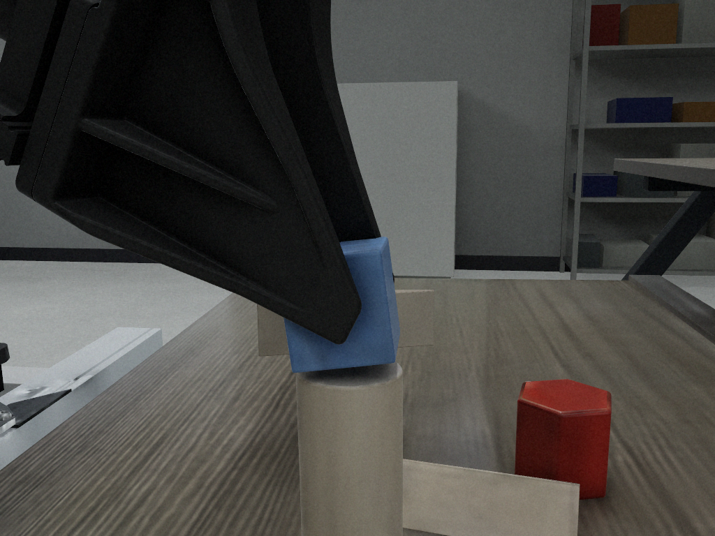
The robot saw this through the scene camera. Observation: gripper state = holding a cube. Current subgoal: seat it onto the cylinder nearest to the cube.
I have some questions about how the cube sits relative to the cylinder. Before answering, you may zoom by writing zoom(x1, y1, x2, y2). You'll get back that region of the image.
zoom(240, 250, 430, 440)
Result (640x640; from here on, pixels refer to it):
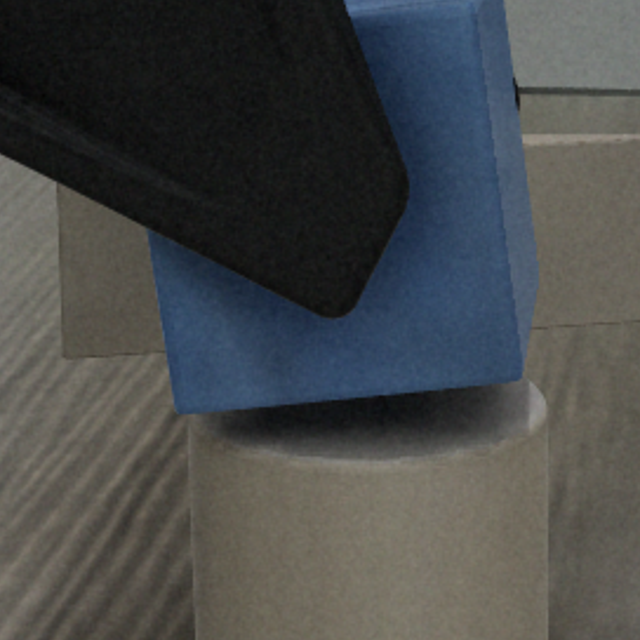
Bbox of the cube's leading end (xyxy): [171, 281, 541, 418]
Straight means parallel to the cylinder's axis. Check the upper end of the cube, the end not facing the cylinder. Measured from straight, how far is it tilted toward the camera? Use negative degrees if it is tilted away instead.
-2.4°
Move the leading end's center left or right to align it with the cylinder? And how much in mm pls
0 mm
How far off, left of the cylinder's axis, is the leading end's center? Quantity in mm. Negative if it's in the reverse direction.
0
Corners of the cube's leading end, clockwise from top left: (239, 312), (541, 281), (524, 384), (171, 418)
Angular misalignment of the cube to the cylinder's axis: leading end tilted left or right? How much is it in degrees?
7.1° right
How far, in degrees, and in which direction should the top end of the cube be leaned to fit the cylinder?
7.1° to the right
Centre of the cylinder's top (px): (368, 395)
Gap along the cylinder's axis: 4 mm
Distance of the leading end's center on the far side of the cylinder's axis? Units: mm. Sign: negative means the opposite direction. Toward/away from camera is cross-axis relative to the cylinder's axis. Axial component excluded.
+1
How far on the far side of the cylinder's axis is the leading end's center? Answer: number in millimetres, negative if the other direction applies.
+1
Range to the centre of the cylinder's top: 18.7 cm
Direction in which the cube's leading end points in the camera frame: [0.13, 0.98, 0.15]
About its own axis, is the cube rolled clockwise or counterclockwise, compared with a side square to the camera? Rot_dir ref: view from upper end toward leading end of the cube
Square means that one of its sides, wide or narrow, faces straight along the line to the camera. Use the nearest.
Clockwise
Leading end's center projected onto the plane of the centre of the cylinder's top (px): (370, 392)
